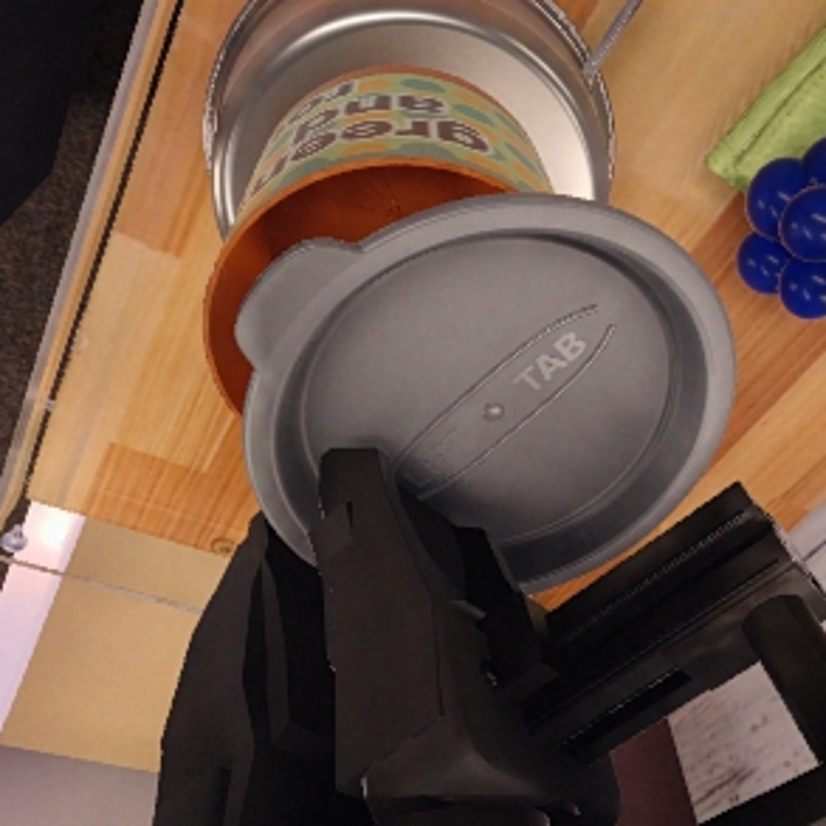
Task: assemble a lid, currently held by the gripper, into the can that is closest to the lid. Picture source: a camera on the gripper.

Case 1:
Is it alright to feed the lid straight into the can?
No. Swing the lid's rear end 7 degrees to the left, pivoting on its leading end. Move the lid 12.1 mm to the left and 3.2 mm away from the viewer. Then push it straight in.
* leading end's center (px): (492, 410)
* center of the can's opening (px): (406, 351)
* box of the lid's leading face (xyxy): [292, 225, 676, 548]
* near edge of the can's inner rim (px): (385, 163)
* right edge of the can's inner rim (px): (594, 337)
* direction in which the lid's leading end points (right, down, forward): [-0.22, -0.59, 0.78]
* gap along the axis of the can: 21.4 mm
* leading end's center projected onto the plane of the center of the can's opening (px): (480, 329)
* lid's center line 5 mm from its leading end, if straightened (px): (496, 433)
